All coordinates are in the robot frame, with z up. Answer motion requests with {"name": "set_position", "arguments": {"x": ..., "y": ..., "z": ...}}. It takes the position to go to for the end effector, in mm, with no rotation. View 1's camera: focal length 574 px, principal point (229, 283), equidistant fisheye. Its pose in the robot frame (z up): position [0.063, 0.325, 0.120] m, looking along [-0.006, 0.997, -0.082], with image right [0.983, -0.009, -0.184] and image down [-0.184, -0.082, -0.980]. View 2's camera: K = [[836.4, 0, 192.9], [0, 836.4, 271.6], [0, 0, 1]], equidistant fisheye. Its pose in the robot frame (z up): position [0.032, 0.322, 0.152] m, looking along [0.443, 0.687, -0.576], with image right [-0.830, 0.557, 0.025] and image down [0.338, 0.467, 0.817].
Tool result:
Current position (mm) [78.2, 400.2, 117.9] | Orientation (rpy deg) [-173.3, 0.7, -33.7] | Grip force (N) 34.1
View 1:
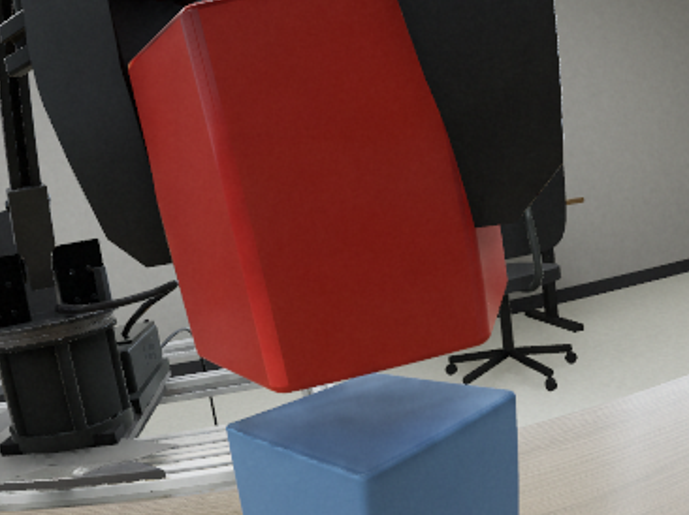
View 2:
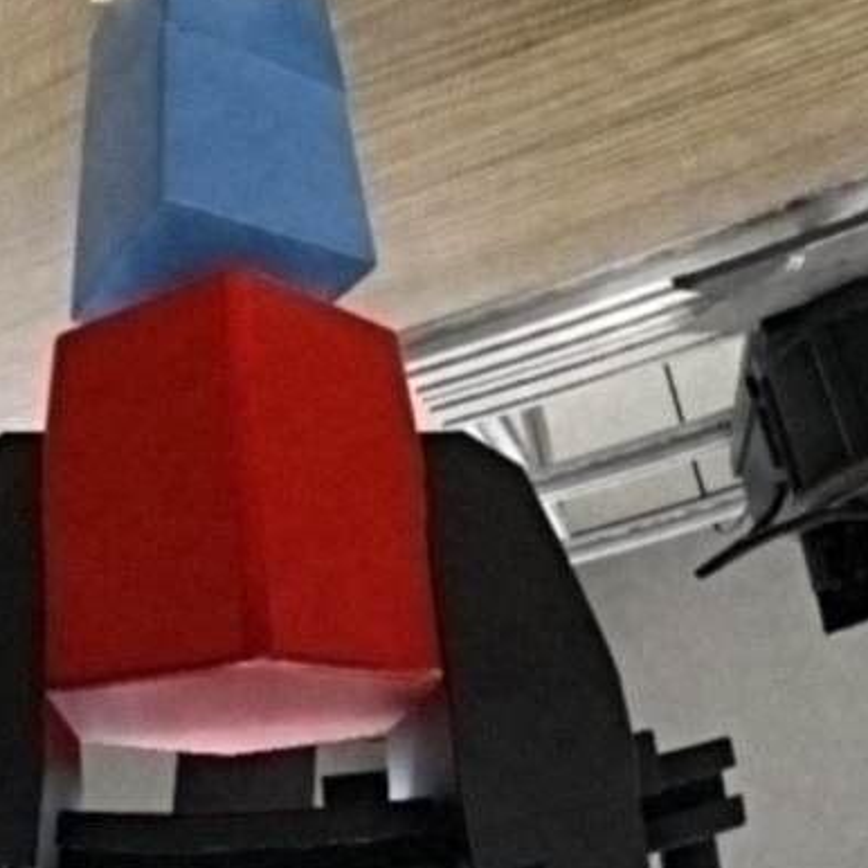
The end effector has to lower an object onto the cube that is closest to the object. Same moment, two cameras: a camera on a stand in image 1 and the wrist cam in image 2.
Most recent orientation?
[-173.3, 0.7, -33.7]
